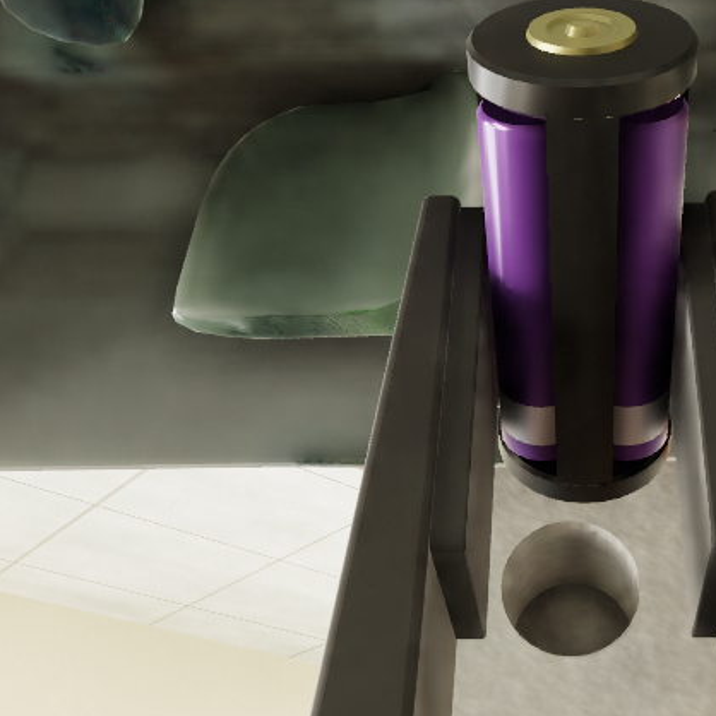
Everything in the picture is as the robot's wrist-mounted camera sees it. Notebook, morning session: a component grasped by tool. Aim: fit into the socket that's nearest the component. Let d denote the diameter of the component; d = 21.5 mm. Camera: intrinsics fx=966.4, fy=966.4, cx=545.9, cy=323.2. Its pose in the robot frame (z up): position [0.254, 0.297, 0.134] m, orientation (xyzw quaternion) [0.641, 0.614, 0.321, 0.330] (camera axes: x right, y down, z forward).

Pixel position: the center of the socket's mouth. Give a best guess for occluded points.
x=570, y=585
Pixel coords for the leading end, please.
x=584, y=441
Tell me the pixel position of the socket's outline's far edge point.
x=568, y=520
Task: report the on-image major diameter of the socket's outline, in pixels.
139
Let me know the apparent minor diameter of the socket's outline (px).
135
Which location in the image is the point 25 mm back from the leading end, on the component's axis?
x=583, y=279
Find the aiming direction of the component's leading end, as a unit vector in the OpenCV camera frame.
[0.03, 0.79, 0.61]
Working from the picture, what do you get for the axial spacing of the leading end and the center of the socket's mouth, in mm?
57.0
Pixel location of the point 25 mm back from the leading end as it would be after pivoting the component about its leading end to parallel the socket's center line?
x=582, y=328
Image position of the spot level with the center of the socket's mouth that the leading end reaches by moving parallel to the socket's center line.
x=586, y=596
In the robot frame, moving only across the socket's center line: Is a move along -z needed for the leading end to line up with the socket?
yes
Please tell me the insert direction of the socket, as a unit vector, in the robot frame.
[1.00, 0.00, 0.00]
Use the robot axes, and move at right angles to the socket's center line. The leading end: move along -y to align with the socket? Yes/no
yes
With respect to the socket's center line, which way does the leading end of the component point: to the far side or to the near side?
near side
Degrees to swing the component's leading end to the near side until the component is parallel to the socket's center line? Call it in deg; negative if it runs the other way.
-17
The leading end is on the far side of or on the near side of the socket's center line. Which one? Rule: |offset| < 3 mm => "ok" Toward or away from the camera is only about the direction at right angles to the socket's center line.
ok
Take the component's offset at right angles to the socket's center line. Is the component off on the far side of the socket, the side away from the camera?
No
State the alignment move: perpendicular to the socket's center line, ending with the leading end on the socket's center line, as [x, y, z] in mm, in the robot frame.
[0.0, -2.8, -1.9]
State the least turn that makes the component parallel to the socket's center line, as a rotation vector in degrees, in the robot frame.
[0, 17, 1]
